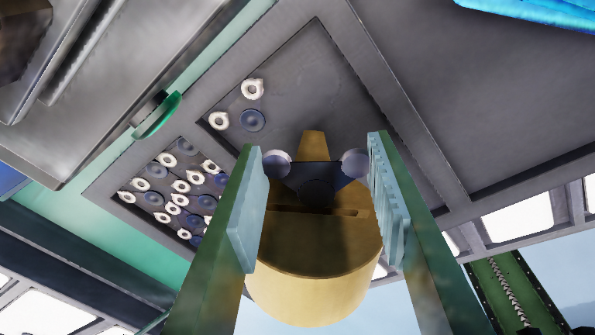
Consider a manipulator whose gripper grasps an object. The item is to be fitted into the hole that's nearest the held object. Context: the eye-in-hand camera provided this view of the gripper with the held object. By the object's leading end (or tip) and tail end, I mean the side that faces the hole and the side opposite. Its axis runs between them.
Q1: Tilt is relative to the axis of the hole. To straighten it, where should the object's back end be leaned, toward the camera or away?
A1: It should be leaned toward the camera.
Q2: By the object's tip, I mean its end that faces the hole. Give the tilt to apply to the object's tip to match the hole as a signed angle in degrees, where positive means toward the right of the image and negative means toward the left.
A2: -5.3°
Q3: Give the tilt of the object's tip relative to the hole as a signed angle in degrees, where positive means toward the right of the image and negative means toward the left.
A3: +5.3°
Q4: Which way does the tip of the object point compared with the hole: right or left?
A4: Right
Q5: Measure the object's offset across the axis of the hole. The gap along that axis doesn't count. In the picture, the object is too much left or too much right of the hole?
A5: Too much right
